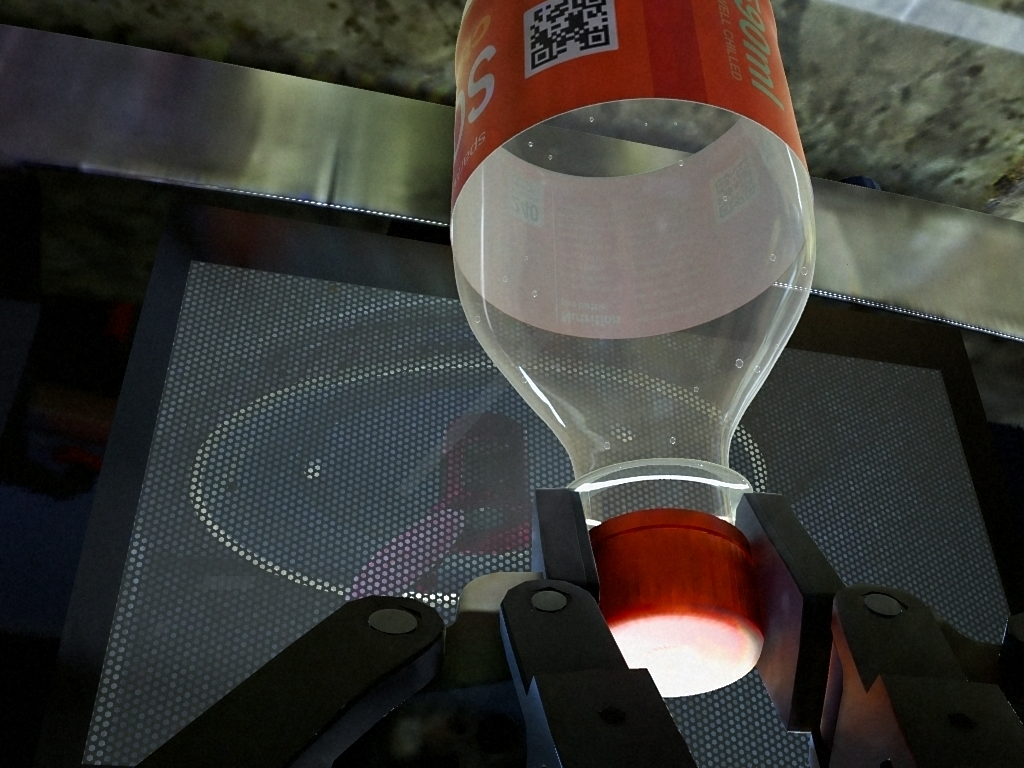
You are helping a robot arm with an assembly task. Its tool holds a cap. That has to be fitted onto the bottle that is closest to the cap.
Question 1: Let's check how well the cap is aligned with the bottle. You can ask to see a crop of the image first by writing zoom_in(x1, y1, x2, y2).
zoom_in(480, 330, 860, 710)
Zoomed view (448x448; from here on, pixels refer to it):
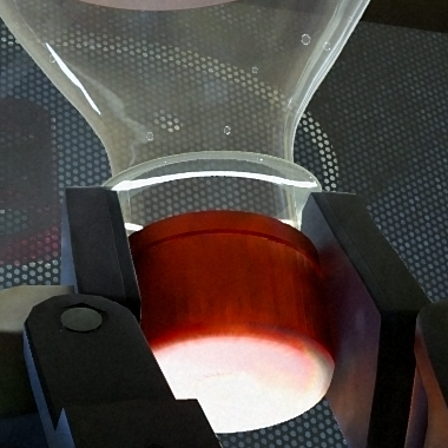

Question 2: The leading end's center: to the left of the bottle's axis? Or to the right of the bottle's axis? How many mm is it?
0.0 mm

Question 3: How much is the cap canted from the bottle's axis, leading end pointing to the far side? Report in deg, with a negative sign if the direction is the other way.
11

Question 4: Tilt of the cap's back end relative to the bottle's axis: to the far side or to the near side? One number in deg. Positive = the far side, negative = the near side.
-11

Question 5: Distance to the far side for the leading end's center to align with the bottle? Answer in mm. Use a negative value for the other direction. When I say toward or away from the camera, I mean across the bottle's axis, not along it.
0.3

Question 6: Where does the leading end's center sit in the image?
[211, 273]

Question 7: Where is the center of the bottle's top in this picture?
[205, 214]

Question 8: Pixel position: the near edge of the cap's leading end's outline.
[205, 210]

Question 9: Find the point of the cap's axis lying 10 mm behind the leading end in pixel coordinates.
[217, 338]

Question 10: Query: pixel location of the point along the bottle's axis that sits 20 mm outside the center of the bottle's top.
[218, 352]

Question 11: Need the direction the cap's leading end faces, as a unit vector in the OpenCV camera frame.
[0.02, -0.73, 0.68]

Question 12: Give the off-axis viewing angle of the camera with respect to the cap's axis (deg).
57

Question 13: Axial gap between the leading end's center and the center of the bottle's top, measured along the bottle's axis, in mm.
8.9 mm

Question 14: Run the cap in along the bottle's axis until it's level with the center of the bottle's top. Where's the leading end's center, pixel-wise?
[206, 213]

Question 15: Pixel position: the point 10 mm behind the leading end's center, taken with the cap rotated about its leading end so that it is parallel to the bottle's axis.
[218, 344]

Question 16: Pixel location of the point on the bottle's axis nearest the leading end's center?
[211, 274]
